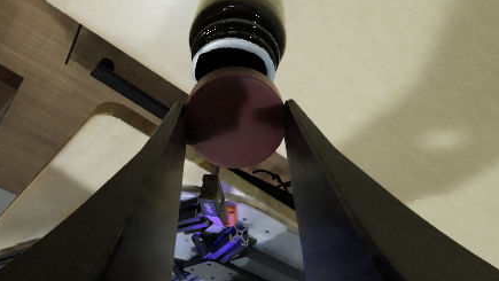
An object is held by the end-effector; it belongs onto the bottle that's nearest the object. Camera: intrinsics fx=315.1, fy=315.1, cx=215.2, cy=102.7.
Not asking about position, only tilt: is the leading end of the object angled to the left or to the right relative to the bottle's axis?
Left
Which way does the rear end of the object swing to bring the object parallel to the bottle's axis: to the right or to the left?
Left
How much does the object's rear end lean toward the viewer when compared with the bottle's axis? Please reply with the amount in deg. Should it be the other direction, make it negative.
23.4
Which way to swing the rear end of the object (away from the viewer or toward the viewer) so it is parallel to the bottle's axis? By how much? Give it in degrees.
Away, 23.4 degrees
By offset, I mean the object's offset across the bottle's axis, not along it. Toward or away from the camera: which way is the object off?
Away from the camera
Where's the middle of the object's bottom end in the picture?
x=234, y=113
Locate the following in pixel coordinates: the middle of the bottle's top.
x=232, y=75
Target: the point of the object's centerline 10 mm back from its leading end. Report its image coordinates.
x=234, y=123
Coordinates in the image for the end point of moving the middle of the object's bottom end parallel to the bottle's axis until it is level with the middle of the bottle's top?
x=237, y=91
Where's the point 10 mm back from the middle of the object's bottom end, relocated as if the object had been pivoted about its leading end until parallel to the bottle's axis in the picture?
x=232, y=131
